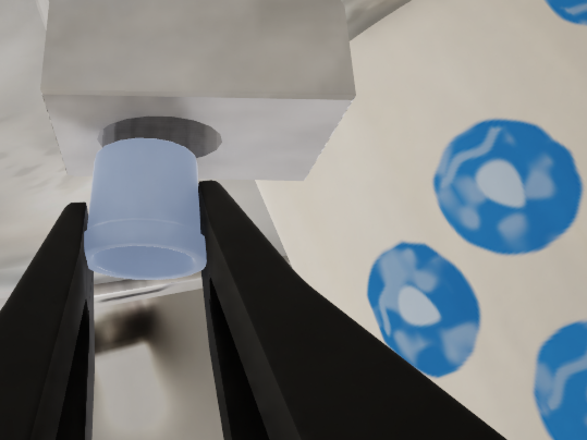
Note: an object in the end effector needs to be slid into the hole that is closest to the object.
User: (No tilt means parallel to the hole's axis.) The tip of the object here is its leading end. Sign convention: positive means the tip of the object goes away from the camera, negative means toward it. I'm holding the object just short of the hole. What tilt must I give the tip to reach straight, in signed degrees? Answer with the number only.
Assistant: -4

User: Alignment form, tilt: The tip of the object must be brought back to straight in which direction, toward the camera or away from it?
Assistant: The tip must be brought back 4° toward the camera.

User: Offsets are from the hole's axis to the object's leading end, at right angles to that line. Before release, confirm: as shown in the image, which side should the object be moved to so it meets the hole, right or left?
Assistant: Right

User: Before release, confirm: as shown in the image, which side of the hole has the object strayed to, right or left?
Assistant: Left
